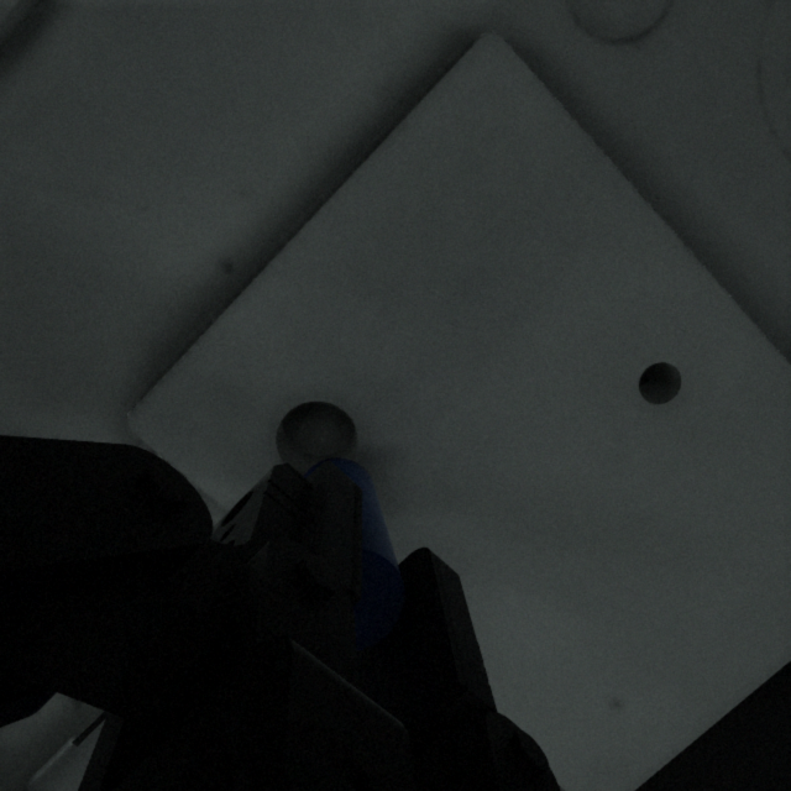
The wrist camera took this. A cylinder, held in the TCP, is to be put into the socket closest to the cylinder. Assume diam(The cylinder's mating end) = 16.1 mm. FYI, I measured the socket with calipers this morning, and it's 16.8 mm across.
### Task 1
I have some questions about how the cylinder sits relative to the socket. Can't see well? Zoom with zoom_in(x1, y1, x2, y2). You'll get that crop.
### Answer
zoom_in(250, 350, 490, 590)
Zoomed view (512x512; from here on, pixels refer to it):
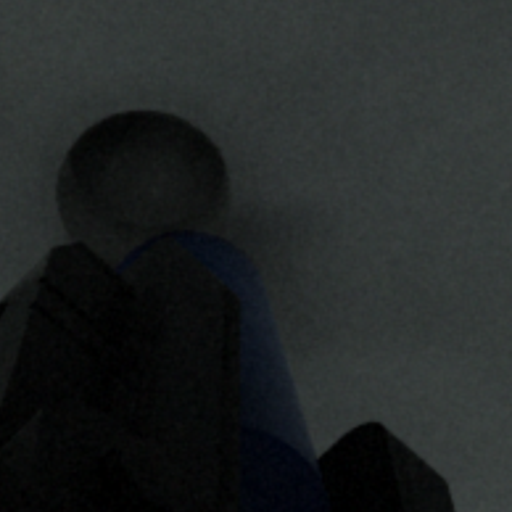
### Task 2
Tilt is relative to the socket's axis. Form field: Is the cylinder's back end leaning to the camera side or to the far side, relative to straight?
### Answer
The back end leans 5° to the camera side.
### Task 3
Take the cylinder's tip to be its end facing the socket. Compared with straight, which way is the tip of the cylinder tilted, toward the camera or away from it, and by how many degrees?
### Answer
Away from the camera, 5°
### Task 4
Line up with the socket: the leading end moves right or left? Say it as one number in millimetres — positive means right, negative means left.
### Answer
-4.7
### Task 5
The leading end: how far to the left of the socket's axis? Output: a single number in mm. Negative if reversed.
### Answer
-4.7
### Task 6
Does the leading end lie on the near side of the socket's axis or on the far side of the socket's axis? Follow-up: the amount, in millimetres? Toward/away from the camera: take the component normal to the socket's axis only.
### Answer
far side, 9.9 mm
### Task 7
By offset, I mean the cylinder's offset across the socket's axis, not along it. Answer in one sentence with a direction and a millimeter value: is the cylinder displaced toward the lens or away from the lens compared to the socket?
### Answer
It is displaced 9.9 mm away from the lens.
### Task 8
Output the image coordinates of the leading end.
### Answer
(185, 308)
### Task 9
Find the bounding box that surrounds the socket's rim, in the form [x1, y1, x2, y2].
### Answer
[57, 111, 229, 274]
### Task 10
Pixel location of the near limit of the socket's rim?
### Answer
(148, 111)
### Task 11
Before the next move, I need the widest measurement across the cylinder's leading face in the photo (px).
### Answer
166 px
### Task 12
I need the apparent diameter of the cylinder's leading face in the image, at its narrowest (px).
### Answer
157 px
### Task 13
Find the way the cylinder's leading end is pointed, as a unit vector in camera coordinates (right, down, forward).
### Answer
[-0.13, -0.19, 0.97]
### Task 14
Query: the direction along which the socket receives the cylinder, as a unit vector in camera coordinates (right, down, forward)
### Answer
[-0.06, -0.27, 0.96]
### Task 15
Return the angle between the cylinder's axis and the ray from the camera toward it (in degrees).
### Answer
18°
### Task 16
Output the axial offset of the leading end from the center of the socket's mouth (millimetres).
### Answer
4.6 mm
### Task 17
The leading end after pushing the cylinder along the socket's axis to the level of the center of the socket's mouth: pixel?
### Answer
(185, 290)
